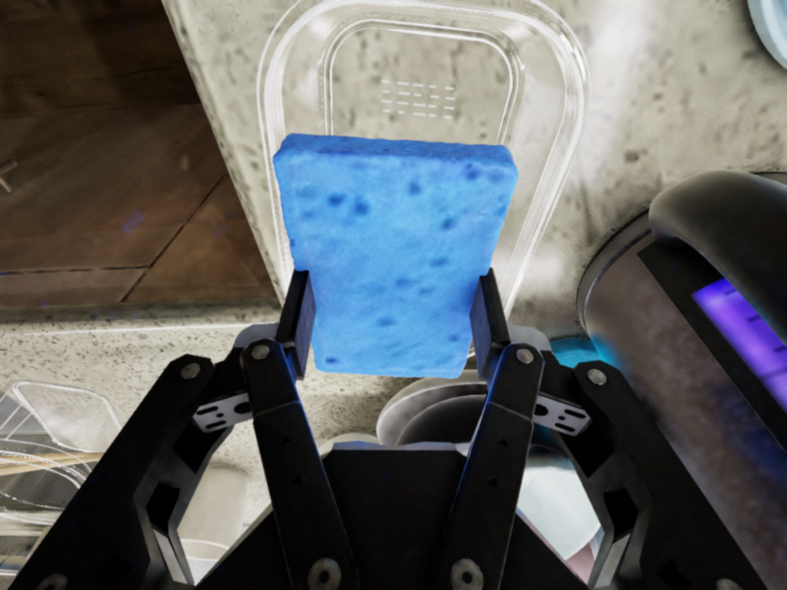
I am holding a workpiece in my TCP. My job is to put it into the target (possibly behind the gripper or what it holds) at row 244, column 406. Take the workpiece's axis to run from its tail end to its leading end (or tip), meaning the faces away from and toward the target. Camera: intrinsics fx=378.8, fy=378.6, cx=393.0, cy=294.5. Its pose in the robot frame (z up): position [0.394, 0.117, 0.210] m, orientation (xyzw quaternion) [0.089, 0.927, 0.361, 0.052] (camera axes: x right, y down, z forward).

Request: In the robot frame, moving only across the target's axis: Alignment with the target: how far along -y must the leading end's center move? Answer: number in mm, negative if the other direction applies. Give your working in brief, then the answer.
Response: Move right ≈ 5.8 mm, along [-0.98, 0.22, 0.00]
Move farther from the camera ≈ 7.6 mm, along [0.22, 0.98, 0.00]
y: 5.8 × 0.22 + 7.6 × 0.98 = 8.7 mm
Final answer: -8.7
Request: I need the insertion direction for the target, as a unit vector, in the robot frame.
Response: [0.00, 0.00, -1.00]
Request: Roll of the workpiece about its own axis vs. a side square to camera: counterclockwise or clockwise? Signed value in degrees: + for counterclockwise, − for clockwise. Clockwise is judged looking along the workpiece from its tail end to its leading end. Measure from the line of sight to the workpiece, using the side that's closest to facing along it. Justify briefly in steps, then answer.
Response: Across its leading end, its midline runs from [306, 268] to [480, 277]
Square to the camera, that would run from [306, 267] to [479, 278]
So it's rolled about 1° counterclockwise
Final answer: +1
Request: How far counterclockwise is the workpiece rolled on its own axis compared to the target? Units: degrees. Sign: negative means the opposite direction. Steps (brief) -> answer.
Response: Across its leading end, its midline runs from [306, 268] to [480, 277]
Matched to the target, that would run from [305, 264] to [479, 281]
So it's rolled about 3° counterclockwise
Final answer: +3
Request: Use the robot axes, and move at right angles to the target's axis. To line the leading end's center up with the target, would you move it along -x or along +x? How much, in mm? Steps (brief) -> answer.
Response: Move right ≈ 5.8 mm, along [-0.98, 0.22, 0.00]
Move farther from the camera ≈ 7.6 mm, along [0.22, 0.98, 0.00]
x: 5.8 × -0.98 + 7.6 × 0.22 = -4.0 mm
Final answer: -x, 4.0 mm
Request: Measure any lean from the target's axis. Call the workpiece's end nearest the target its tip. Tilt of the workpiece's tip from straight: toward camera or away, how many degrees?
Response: Toward, 3°
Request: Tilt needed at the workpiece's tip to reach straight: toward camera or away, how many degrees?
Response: Away, 3°
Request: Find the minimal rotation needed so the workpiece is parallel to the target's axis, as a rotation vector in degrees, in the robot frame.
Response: [3, -1, 0]
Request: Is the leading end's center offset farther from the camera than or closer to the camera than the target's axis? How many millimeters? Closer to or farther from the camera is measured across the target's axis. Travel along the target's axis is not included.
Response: closer, 7.6 mm
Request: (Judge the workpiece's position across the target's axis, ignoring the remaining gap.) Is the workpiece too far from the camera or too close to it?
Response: Too close to the camera, by 7.6 mm.
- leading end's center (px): [393, 273]
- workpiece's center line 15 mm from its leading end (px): [391, 299]
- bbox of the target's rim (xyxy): [271, 7, 571, 361]
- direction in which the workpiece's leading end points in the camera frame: [0.04, -0.72, 0.70]
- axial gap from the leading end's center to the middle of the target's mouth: 31.5 mm
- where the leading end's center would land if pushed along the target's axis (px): [395, 230]
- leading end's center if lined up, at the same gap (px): [406, 287]
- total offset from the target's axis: 9.6 mm
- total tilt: 3°
